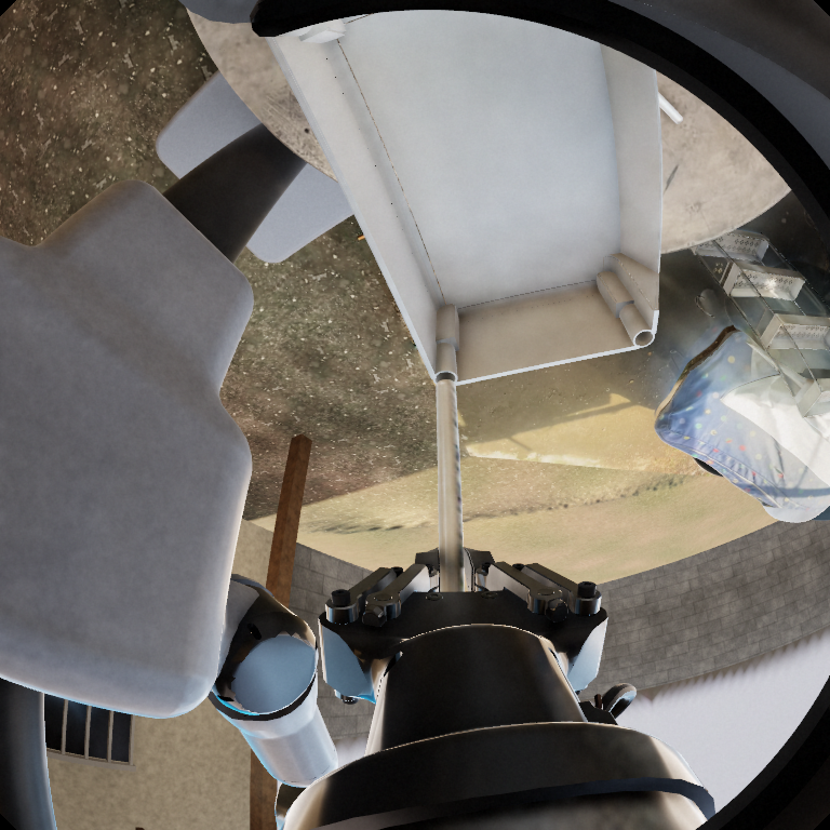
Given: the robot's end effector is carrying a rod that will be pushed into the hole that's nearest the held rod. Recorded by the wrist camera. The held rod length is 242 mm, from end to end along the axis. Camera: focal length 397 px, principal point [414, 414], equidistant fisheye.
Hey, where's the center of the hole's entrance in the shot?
[445, 379]
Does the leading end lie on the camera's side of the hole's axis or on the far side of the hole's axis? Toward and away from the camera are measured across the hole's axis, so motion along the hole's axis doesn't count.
camera's side
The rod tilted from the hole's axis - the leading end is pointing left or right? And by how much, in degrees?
right, 1 deg
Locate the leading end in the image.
[445, 385]
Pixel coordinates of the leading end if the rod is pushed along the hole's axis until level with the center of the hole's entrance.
[445, 375]
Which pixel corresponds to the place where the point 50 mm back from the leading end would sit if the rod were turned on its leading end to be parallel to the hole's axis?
[449, 443]
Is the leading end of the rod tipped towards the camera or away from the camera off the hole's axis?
towards
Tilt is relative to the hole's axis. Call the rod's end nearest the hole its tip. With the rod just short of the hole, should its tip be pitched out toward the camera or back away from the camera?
Back away from the camera
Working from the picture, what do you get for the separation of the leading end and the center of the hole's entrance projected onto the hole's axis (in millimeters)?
9.5 mm
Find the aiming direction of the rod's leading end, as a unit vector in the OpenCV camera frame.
[0.01, -0.83, 0.55]
